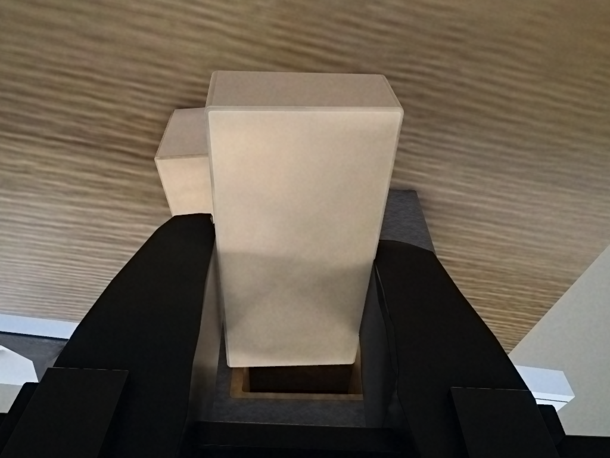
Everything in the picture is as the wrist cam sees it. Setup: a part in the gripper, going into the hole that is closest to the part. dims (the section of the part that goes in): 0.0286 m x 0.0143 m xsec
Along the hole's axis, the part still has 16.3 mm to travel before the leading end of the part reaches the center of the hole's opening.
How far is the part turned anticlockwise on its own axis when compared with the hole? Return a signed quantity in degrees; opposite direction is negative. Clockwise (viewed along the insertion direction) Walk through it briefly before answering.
Across its leading end, its midline runs from (227, 344) to (349, 339)
Matched to the hole, that would run from (228, 340) to (350, 343)
So it's rolled about 5° anticlockwise
So: 5
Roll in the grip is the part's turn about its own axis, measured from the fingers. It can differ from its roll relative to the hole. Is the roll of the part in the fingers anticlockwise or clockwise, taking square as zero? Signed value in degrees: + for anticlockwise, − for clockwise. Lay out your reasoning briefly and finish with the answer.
Across its leading end, its midline runs from (227, 344) to (349, 339)
Square in the fingers, that would run from (228, 339) to (350, 344)
So it's rolled about 6° anticlockwise
So: 6
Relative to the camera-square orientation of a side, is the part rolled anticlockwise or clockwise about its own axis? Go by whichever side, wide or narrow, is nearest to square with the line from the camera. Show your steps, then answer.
Across its leading end, its midline runs from (227, 344) to (349, 339)
Square to the camera, that would run from (228, 338) to (350, 345)
So it's rolled about 6° anticlockwise
So: Anticlockwise
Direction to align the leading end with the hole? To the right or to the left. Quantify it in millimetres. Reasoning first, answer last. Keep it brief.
Leading end at (289, 341), hole at (303, 363)
Gap along the axis ≈ 16.3 mm
Pushed straight in, it lands at (288, 379)
Its miss has a component of 14.3 px to the left
Scale that way ≈ 3.85 px/mm
Offset = 14.3 / 3.85 = 3.7 mm
So: Right, 3.7 mm
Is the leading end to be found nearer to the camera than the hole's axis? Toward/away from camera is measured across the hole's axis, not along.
Yes
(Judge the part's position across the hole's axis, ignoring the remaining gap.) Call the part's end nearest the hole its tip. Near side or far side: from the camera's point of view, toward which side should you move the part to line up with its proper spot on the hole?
Far side
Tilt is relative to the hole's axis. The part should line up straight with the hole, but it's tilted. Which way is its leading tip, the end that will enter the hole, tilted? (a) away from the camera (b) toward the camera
b
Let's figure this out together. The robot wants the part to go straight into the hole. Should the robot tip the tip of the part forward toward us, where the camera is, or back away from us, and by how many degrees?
Back away from us, 3 degrees.
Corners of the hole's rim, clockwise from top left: (247, 335), (359, 337), (365, 394), (241, 392)
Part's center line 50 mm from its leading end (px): (300, 150)
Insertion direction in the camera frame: [-0.05, 0.75, 0.66]
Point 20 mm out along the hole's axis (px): (307, 316)
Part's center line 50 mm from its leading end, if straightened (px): (298, 159)
